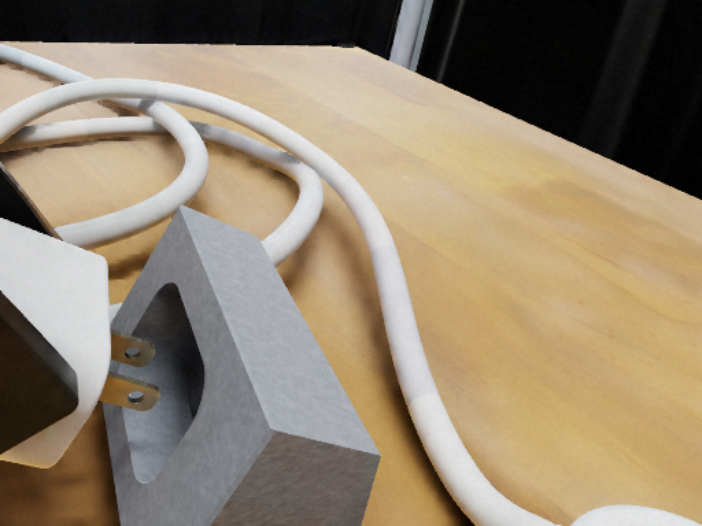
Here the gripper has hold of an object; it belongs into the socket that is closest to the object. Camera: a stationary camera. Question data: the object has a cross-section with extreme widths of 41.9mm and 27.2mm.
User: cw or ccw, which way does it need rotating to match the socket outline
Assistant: ccw
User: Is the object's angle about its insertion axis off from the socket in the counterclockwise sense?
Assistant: No.
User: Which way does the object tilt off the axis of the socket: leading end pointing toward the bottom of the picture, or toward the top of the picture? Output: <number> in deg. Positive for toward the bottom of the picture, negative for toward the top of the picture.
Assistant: 1.8
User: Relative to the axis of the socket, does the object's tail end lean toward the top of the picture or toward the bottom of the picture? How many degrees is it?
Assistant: 1.8° up
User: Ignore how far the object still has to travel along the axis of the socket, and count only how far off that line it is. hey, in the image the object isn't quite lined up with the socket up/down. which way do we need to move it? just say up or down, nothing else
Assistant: up
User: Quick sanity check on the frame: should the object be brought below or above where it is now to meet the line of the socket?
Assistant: Above
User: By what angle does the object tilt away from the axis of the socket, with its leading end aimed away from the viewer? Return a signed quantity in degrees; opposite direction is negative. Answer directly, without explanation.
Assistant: -1.2
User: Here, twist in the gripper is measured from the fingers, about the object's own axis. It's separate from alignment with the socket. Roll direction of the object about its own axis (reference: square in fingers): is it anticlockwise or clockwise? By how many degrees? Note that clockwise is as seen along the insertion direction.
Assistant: 8.2° clockwise
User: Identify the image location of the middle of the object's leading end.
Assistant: [154, 378]
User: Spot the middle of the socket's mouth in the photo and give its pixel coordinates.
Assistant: [156, 375]
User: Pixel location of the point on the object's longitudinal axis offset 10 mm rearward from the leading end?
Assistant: [107, 364]
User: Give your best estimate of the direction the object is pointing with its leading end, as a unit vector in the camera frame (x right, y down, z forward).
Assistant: [0.76, 0.36, 0.54]
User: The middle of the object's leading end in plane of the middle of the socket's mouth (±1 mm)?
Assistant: yes
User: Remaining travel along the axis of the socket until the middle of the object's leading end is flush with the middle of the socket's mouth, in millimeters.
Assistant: 0 mm
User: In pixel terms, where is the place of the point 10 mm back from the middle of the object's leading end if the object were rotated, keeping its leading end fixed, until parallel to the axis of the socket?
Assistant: [107, 365]
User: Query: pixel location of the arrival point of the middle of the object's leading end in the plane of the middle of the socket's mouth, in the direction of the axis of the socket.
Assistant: [156, 378]
